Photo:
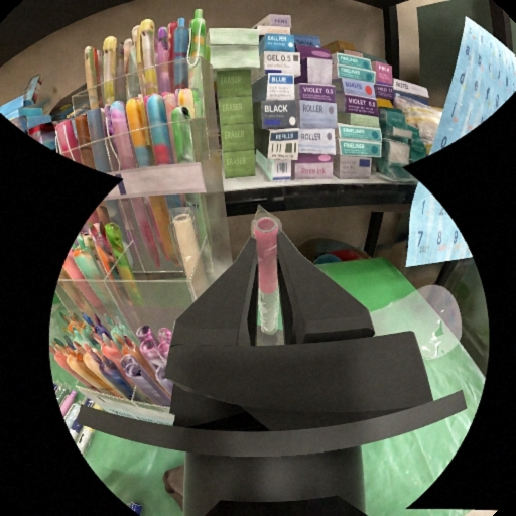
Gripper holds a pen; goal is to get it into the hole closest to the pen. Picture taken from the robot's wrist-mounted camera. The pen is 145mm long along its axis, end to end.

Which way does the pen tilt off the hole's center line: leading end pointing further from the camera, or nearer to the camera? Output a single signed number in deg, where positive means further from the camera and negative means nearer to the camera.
17
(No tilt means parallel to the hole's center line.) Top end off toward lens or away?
toward
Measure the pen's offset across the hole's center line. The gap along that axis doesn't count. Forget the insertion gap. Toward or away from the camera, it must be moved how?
Away from the camera
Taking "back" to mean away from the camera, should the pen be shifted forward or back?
back
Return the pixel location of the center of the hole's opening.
[269, 338]
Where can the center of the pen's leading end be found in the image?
[269, 327]
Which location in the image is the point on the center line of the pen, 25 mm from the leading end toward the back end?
[269, 317]
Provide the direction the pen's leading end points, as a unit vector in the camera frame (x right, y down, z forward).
[0.05, 0.61, 0.79]
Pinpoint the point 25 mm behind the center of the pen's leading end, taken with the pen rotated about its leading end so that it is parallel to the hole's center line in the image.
[269, 310]
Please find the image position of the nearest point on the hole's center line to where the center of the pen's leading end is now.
[269, 324]
